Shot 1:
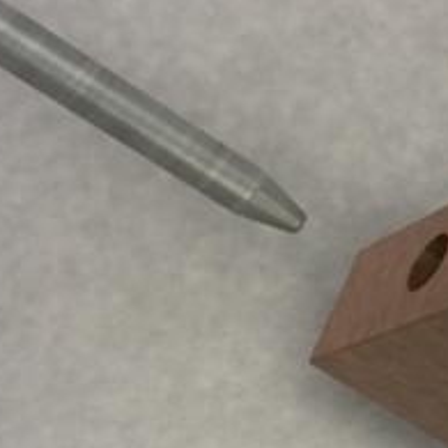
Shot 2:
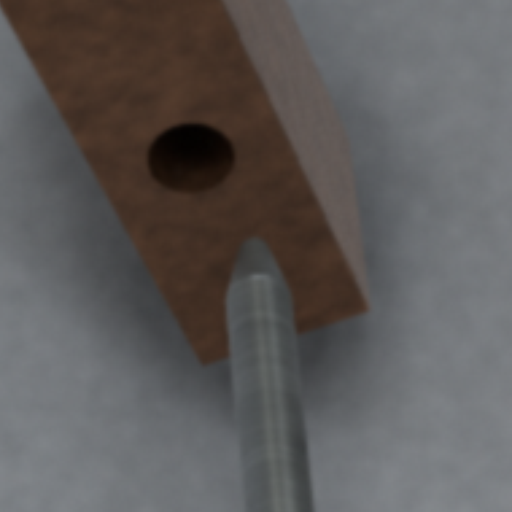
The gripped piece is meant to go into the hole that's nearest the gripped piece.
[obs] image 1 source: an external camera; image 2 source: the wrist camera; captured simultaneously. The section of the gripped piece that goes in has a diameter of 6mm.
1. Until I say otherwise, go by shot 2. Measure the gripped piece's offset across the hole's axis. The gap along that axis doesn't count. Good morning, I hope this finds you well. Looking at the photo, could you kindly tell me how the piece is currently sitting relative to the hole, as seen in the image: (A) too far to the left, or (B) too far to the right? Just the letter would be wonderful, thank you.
B

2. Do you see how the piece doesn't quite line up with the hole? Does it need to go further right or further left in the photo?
It needs to go further left.

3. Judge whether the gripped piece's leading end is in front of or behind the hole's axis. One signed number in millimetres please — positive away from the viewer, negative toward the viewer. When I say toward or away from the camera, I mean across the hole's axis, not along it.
-3.6

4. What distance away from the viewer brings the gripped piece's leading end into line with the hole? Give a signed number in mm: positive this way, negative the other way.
3.6
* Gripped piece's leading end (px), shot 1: (301, 225)
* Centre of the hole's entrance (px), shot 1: (428, 262)
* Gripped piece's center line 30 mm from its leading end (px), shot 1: (67, 75)
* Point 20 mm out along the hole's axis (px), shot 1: (294, 174)
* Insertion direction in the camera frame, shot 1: [0.78, 0.51, 0.36]
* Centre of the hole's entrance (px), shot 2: (191, 158)
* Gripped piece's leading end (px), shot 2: (253, 247)
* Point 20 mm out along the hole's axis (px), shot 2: (202, 303)
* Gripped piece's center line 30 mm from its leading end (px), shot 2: (276, 486)
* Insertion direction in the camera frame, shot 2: [-0.06, -0.83, 0.55]
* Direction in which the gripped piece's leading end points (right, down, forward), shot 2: [-0.06, -0.83, 0.55]
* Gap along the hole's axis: 17.1 mm
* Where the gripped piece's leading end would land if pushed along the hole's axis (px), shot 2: (242, 124)
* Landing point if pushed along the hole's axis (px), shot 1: (418, 300)

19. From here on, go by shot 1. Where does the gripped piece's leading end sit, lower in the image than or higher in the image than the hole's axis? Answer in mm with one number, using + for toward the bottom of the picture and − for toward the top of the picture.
4.5
